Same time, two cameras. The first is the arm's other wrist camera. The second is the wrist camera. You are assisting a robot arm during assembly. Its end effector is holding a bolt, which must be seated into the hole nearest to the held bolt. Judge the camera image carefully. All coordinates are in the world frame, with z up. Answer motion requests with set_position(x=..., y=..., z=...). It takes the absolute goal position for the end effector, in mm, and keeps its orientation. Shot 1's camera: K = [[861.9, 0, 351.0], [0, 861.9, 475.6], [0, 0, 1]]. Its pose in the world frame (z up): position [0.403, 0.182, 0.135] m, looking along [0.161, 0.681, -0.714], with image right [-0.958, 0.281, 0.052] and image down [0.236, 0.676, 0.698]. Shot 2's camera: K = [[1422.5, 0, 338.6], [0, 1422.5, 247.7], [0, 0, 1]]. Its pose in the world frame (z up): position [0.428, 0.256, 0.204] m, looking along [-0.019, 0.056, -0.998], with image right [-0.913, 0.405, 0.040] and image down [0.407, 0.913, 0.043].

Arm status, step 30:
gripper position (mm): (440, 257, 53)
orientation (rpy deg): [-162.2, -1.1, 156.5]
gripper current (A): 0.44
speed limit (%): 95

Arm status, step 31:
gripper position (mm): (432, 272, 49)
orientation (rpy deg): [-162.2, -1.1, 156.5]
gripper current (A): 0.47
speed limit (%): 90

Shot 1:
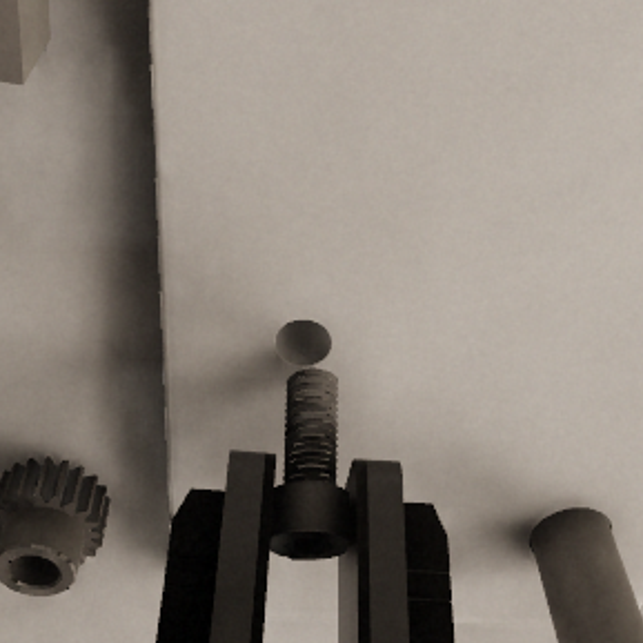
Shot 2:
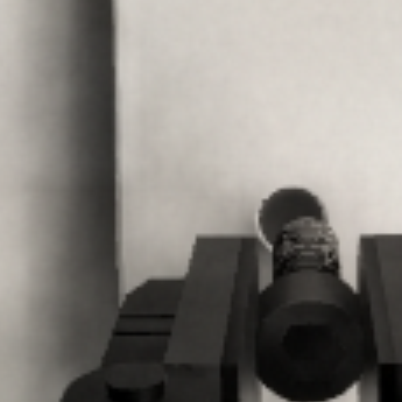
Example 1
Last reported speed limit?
90%
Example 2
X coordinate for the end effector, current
432
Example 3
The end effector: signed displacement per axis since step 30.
(-8, 15, -4)
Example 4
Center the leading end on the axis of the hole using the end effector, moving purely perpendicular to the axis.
set_position(x=432, y=269, z=49)
